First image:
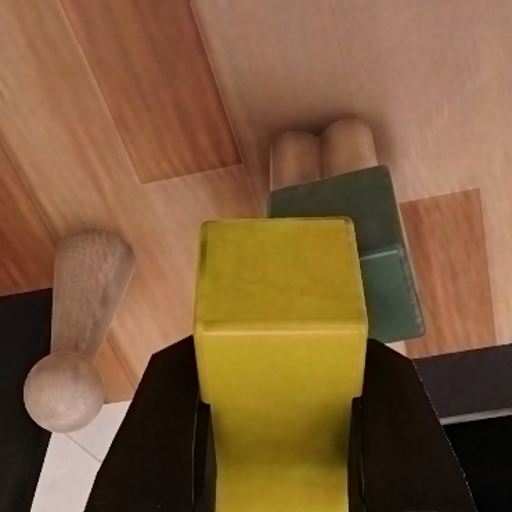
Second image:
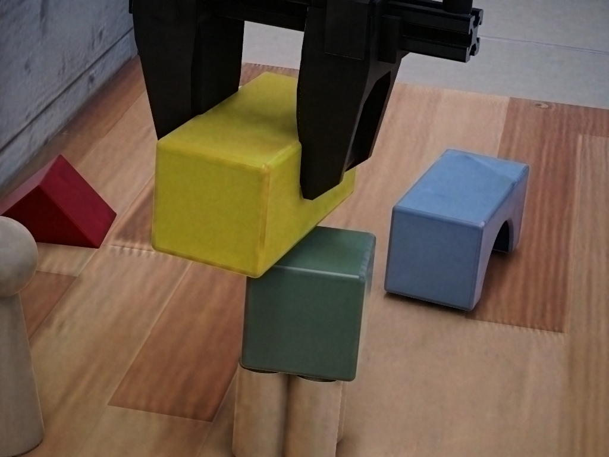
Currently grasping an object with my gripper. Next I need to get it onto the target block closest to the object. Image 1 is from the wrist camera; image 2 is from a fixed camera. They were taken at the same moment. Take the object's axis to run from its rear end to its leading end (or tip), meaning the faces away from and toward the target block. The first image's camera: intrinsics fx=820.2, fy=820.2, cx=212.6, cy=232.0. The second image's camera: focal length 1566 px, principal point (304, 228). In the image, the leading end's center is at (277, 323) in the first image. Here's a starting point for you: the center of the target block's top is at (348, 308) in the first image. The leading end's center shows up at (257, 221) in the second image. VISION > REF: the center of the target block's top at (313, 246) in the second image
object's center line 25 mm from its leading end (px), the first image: (280, 422)
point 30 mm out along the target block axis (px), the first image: (361, 425)
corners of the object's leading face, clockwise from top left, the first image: (199, 216), (352, 212), (340, 410), (217, 411)
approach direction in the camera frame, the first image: [0.05, -0.65, 0.76]
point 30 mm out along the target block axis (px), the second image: (323, 132)
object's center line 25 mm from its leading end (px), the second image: (264, 128)
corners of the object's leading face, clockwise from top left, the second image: (148, 252), (256, 169), (355, 194), (258, 282)
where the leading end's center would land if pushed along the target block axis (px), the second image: (256, 234)
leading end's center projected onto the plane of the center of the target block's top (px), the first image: (277, 312)
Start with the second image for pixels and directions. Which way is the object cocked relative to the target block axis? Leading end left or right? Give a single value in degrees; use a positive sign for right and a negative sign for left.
0
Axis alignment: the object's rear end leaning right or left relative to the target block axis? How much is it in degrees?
0°
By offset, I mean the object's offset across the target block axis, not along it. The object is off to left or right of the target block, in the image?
Left
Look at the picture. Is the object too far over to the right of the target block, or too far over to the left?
left
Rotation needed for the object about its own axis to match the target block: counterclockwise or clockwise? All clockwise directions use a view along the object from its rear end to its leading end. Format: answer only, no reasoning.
counterclockwise
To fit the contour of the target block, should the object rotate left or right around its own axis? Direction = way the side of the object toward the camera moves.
right
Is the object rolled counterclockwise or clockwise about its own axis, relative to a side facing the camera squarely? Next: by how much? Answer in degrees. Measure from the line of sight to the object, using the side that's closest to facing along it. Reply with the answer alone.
clockwise, 23°
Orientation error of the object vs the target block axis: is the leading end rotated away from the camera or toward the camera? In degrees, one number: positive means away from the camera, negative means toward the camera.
1
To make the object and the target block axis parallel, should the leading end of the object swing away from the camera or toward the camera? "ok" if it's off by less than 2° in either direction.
ok
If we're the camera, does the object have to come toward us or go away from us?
toward us
